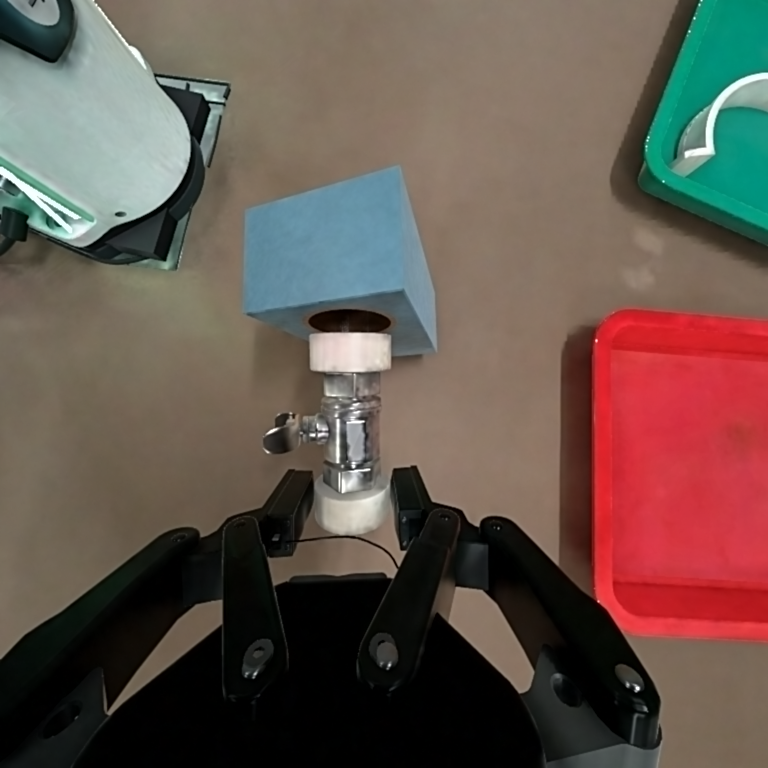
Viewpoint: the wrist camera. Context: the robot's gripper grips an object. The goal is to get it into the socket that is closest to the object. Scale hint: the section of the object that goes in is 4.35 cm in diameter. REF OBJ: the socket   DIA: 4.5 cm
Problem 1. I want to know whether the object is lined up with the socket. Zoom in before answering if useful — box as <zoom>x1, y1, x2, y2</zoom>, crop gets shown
<zoom>170, 250, 560, 640</zoom>
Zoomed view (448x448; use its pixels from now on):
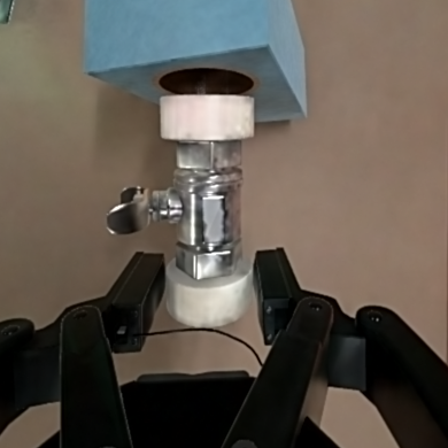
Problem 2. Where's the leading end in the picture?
x=207, y=98
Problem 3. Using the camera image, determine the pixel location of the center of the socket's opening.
x=207, y=85
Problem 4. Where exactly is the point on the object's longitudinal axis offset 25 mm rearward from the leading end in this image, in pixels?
x=208, y=150
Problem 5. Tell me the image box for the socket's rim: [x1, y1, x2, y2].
[158, 67, 253, 97]
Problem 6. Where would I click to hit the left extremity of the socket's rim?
x=159, y=84
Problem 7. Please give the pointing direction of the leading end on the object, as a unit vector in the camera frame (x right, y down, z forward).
[0.00, -0.99, -0.12]
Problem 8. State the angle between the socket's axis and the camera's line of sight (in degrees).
72
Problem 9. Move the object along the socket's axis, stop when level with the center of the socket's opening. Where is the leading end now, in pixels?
x=207, y=83
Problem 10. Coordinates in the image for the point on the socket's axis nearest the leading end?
x=207, y=99
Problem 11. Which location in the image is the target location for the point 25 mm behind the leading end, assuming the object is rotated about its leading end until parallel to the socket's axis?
x=208, y=150
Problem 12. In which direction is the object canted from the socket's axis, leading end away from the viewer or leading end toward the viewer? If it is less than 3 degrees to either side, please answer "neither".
Toward
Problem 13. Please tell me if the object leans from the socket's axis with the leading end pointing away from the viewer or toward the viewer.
Toward
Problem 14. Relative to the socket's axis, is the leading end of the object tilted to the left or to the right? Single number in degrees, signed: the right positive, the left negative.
0
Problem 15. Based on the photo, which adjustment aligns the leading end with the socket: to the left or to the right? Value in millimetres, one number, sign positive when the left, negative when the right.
0.2
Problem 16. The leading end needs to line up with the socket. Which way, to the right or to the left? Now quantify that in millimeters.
0.2 mm left
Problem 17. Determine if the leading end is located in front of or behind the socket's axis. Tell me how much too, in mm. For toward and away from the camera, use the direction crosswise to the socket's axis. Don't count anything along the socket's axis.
2.0 mm in front
